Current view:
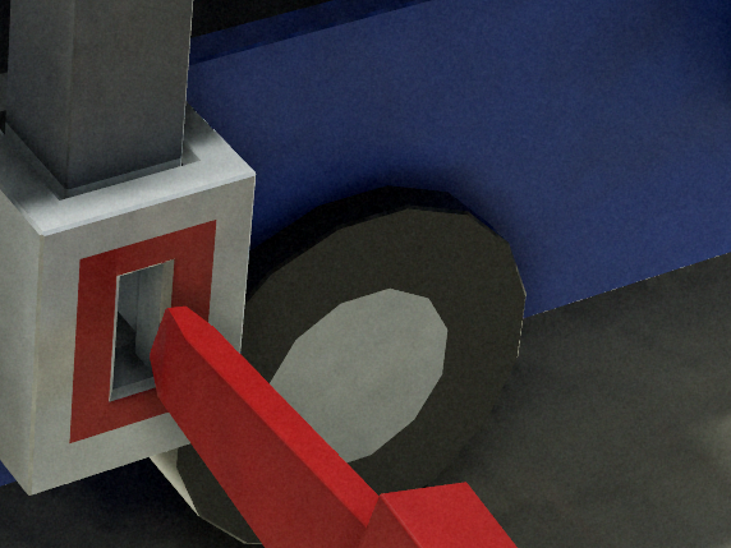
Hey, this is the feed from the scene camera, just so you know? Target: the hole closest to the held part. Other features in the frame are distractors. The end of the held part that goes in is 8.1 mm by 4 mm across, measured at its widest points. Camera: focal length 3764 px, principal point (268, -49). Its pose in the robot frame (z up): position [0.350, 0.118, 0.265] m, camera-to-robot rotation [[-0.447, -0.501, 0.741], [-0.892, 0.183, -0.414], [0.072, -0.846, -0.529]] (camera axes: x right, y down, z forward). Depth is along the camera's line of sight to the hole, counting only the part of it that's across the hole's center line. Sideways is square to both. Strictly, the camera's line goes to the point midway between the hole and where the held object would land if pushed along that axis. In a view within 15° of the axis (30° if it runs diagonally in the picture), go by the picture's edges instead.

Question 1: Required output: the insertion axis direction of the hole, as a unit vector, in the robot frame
[1.00, 0.07, 0.01]

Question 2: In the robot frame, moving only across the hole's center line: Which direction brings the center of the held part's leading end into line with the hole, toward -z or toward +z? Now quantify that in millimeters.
2.6 mm -z

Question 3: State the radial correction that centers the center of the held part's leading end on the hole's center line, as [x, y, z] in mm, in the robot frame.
[0.0, 0.2, -2.6]

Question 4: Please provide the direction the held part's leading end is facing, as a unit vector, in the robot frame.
[1.00, 0.04, 0.09]

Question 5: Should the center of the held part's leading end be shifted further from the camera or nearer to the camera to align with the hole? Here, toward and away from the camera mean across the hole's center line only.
Further

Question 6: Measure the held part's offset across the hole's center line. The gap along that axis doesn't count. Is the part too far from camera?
No

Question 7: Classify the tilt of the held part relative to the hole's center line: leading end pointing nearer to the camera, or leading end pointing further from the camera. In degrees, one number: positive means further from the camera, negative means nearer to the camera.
-3

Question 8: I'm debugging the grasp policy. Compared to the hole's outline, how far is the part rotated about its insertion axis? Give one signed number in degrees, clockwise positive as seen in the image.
12°

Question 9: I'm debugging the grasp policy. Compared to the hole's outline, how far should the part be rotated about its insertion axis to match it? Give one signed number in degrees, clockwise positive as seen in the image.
-12°

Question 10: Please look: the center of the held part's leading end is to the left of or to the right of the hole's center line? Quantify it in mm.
1.6 mm right

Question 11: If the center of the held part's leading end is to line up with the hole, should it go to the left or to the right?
Left

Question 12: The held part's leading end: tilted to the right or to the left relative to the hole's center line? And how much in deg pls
3 degrees right

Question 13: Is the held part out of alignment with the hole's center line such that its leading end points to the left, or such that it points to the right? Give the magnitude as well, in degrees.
3 degrees right

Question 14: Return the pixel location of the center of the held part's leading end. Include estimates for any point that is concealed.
(165, 331)

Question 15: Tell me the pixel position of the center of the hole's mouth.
(141, 330)

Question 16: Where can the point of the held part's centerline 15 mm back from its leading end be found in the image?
(245, 439)

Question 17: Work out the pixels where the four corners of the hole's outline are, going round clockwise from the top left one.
(122, 278), (171, 265), (160, 380), (112, 395)

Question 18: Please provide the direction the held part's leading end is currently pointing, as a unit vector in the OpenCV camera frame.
[-0.48, -0.56, 0.67]

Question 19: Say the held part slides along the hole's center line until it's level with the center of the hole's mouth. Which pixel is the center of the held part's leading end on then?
(145, 307)
